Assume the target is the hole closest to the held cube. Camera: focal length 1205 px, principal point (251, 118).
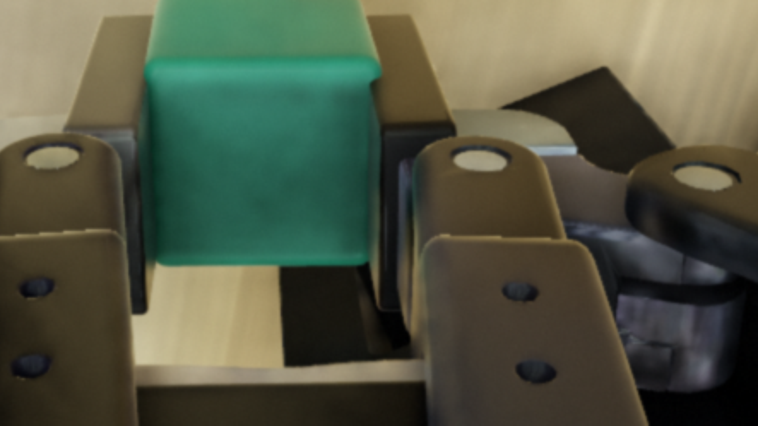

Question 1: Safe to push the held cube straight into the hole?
No. Tilt the held cube's back end 23 deg to the left and 5 deg away from the viewer, pivoting on its leading end. Shift the held cube 0.0206 m to the right and 0.0025 m away from the viewer. Then push it straight in.
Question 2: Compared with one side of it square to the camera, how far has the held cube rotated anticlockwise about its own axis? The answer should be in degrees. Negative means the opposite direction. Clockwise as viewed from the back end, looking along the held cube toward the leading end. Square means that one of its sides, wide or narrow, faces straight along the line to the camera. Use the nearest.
1
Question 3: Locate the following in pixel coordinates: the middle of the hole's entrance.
(458, 263)
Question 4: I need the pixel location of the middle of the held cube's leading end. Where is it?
(260, 218)
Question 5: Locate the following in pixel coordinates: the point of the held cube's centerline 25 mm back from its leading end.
(260, 27)
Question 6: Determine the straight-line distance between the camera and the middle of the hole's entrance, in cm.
16.0 cm
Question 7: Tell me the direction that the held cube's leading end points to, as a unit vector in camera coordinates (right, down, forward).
[0.00, 0.91, 0.40]
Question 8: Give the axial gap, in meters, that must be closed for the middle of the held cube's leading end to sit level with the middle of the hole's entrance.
0.0185 m
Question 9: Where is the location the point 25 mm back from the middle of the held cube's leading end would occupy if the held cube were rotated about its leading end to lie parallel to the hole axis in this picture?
(174, 42)
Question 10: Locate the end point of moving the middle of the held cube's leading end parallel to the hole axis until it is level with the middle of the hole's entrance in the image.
(317, 337)
